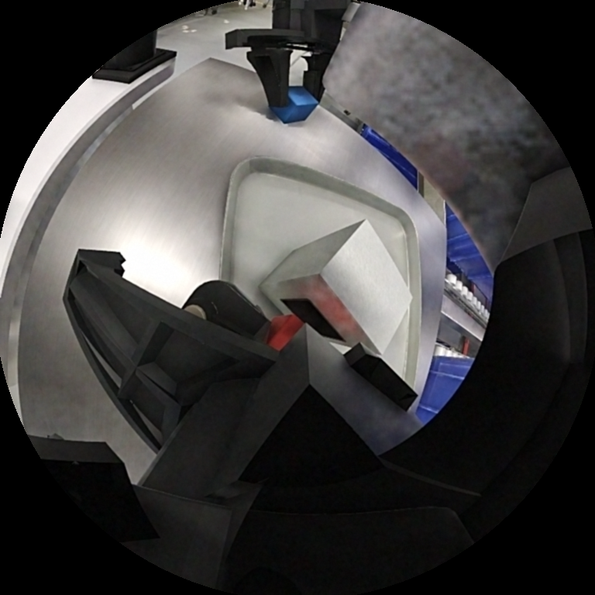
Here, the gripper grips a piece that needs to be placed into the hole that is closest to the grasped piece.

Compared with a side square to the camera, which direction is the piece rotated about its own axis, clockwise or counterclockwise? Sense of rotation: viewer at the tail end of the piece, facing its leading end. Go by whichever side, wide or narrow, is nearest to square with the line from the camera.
clockwise
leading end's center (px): (303, 332)
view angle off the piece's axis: 77°
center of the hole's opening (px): (310, 319)

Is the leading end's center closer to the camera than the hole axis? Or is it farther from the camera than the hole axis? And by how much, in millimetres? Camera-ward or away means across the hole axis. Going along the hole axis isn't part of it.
Unclear from this view: probably between 6.0 mm closer and 4.0 mm farther. A closer look or another angle would help.

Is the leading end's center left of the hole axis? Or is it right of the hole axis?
right
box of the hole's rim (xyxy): [281, 300, 344, 340]
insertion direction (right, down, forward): [0.62, -0.71, 0.33]
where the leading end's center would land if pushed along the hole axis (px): (313, 319)
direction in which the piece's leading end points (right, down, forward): [0.60, -0.72, 0.34]

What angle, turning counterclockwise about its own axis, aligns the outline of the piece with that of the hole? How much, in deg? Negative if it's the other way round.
-9

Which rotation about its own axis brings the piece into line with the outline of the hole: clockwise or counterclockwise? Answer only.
clockwise
